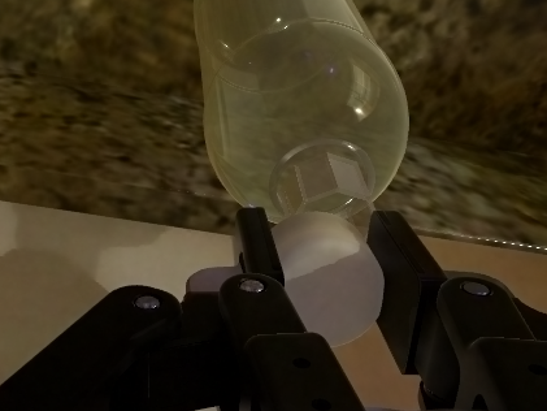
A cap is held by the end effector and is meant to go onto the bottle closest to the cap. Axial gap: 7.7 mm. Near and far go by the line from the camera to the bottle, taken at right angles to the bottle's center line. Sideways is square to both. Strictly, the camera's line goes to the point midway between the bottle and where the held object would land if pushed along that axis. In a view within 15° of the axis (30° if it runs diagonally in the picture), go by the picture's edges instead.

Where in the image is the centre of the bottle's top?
[333, 224]

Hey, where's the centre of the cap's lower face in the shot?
[311, 264]

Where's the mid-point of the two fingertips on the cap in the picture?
[313, 244]

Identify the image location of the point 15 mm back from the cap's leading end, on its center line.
[321, 290]

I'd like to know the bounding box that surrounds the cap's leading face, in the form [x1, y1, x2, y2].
[254, 211, 369, 315]

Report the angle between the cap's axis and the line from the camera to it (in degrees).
24°

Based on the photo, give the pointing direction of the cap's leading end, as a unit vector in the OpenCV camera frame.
[0.07, -0.35, 0.93]

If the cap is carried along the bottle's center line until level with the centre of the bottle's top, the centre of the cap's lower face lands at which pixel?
[306, 244]

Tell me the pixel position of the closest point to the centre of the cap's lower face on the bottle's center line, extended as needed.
[339, 244]

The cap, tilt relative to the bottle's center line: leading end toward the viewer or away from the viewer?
away

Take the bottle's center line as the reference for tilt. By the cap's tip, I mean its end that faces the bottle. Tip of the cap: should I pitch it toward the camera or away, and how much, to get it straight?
Toward, 18°

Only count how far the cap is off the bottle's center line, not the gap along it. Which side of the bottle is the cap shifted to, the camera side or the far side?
The far side, 4.0 mm.

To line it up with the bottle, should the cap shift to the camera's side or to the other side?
the camera's side
